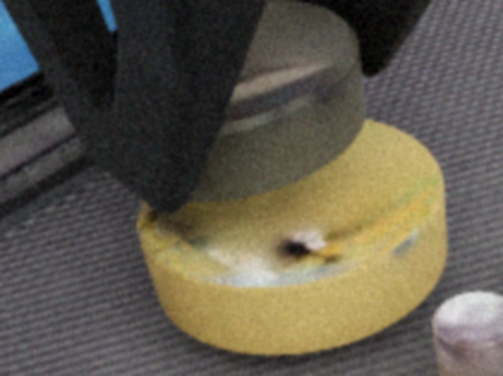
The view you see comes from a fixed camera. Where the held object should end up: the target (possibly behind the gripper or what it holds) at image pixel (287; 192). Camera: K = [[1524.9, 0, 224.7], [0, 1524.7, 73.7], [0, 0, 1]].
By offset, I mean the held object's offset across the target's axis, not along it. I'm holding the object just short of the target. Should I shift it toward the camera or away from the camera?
I should shift it toward the camera.
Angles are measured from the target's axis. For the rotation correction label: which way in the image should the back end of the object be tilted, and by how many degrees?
Right, 3°
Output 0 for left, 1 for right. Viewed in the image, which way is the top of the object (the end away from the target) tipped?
0
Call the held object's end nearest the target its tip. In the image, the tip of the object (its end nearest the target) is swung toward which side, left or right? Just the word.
right
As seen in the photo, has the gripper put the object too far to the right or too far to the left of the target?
It has put it too far to the left.
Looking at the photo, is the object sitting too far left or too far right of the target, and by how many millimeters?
Too far left, 4.1 mm
